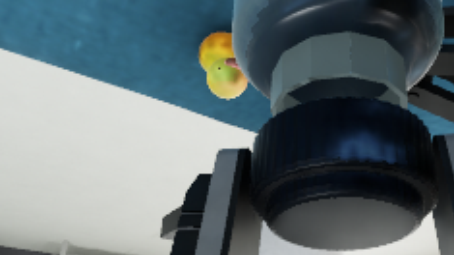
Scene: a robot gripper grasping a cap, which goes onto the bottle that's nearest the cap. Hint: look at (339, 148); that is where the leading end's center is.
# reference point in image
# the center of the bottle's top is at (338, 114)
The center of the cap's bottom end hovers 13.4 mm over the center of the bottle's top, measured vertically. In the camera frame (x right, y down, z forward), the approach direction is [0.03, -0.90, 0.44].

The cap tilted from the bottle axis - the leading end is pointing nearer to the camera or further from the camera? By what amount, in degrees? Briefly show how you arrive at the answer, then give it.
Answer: Leading end at (339, 148)
20 mm back along its center line: (342, 226)
If it were straight, that would be at (343, 229)
The difference has a component of 2.0 px nearer to the camera
At about 1.41 px/mm, that's 2.0 / 1.41 = 1.4 mm
Its back end leans asin(1.4 / 20) = 4° that way, so its leading end points further from the camera
Final answer: Further, 4 degrees

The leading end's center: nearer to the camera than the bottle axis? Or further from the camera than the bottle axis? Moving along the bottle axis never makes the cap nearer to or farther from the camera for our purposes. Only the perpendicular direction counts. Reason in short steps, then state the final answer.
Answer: Leading end at (339, 148), bottle at (338, 114)
Gap along the axis ≈ 13.4 mm
Pushed straight on, it lands at (337, 100)
Its miss has a component of 13.3 px nearer to the camera
Scale that way ≈ 2.07 px/mm
Offset = 13.3 / 2.07 = 6.4 mm
Final answer: Nearer

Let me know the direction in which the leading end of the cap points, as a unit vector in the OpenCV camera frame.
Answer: [0.04, -0.87, 0.50]
